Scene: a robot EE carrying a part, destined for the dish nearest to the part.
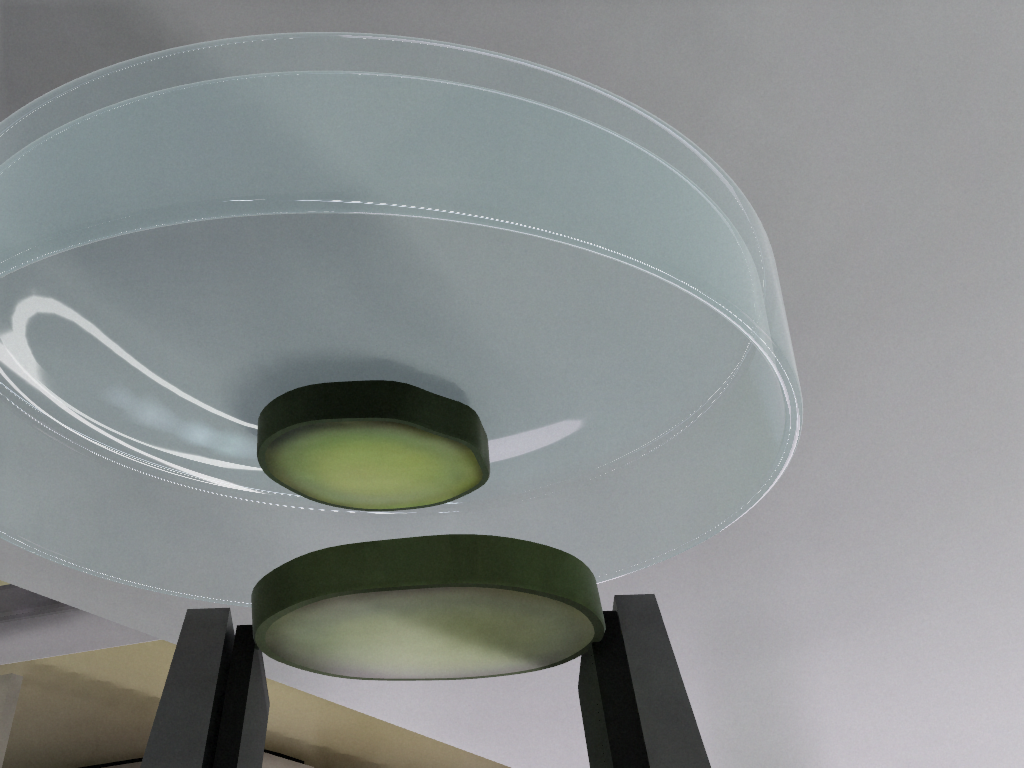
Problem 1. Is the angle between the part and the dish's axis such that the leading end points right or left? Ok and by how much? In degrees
0 degrees

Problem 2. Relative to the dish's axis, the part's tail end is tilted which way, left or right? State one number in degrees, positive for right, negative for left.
0
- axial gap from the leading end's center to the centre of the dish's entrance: 18.2 mm
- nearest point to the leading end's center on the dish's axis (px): [359, 636]
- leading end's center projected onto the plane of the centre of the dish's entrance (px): [425, 429]
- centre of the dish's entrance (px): [364, 479]
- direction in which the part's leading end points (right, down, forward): [-0.05, -0.87, 0.49]

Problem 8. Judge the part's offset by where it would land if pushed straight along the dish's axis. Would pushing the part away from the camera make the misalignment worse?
No
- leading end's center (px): [425, 597]

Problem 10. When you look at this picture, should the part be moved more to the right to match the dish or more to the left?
left

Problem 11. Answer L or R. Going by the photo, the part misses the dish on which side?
R
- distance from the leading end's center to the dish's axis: 14.1 mm
